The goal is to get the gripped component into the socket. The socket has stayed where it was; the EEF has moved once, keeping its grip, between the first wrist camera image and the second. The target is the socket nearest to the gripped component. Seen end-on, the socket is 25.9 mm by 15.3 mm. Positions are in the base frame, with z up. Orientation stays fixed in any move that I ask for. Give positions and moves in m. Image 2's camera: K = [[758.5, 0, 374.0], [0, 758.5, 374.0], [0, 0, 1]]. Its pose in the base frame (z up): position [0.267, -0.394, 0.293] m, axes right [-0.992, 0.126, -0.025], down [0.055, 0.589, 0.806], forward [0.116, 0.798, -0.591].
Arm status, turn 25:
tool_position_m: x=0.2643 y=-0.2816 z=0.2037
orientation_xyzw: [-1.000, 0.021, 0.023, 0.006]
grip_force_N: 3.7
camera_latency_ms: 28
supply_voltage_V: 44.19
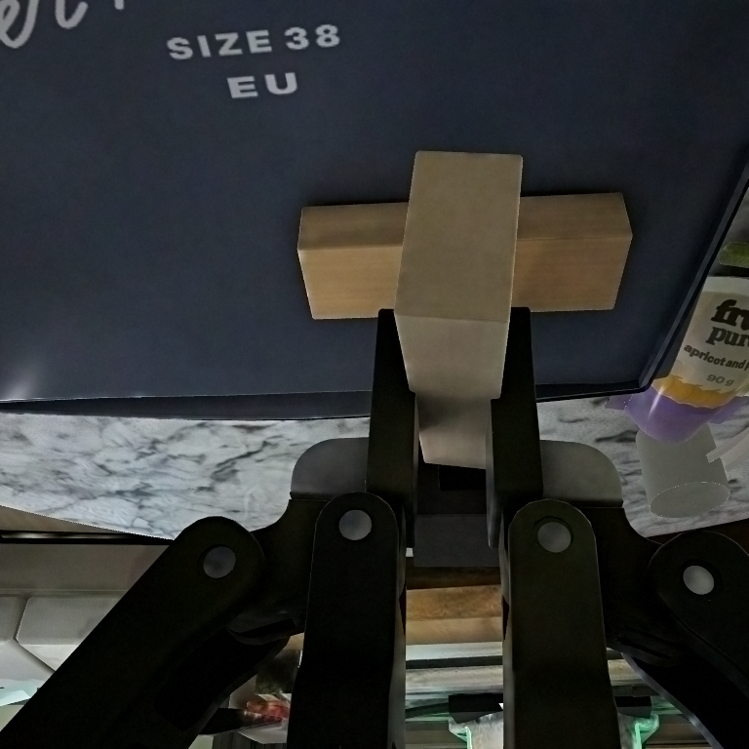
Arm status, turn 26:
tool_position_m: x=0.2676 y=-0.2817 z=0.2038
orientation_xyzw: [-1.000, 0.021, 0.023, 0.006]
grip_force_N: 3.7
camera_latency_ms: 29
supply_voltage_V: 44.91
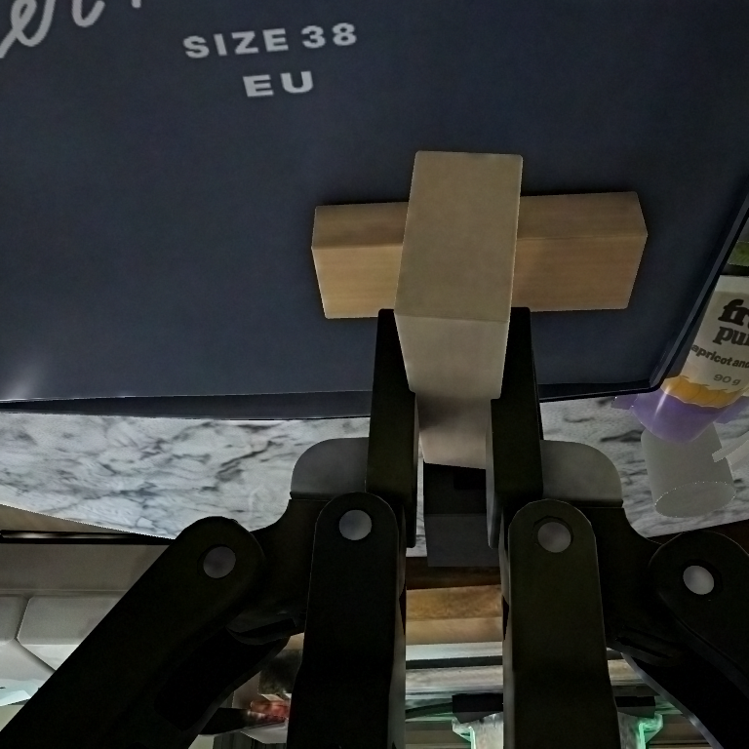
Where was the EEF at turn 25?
x=0.2643 y=-0.2816 z=0.2037
